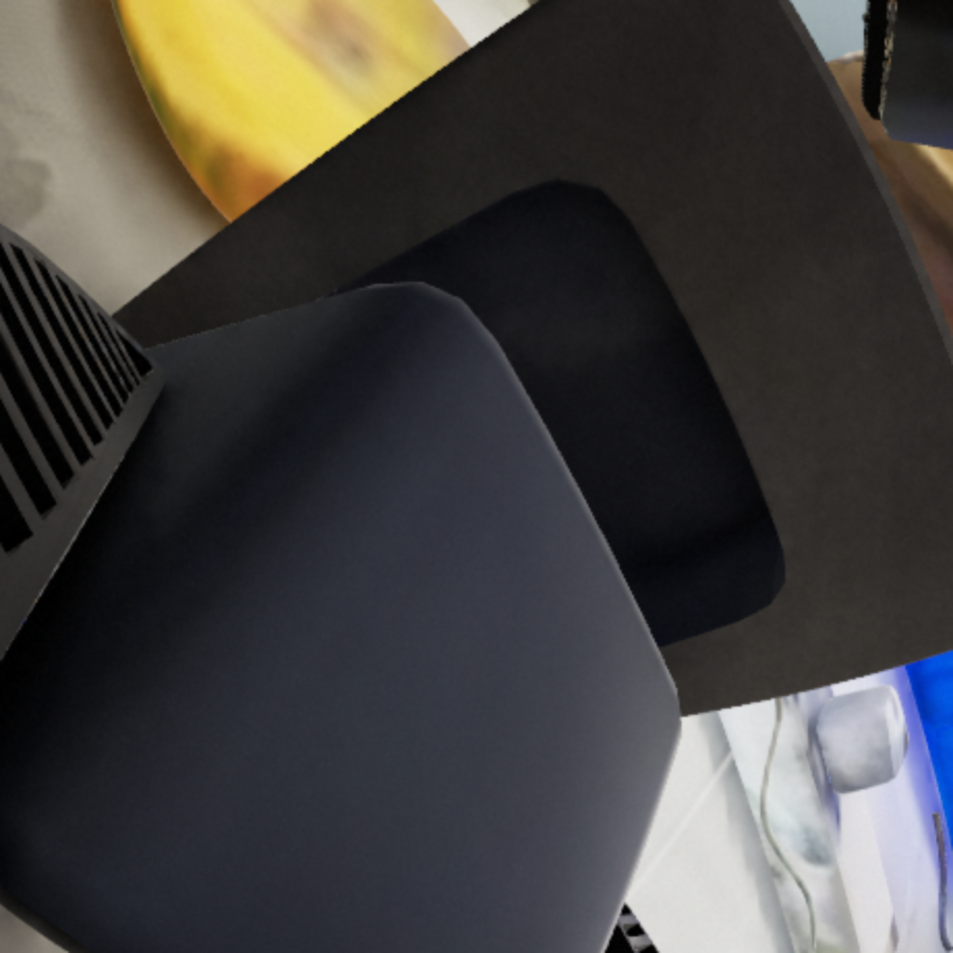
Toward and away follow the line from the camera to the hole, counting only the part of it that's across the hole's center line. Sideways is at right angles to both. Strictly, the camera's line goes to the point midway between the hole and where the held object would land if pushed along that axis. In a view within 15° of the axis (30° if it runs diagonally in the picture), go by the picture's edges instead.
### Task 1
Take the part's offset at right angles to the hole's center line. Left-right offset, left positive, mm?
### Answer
6.0 mm
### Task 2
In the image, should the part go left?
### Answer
No
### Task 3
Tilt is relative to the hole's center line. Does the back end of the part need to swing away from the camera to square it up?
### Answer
No
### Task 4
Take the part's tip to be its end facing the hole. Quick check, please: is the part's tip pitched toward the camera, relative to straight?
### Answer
Yes
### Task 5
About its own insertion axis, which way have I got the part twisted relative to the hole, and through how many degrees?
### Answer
Clockwise, through 7 degrees.
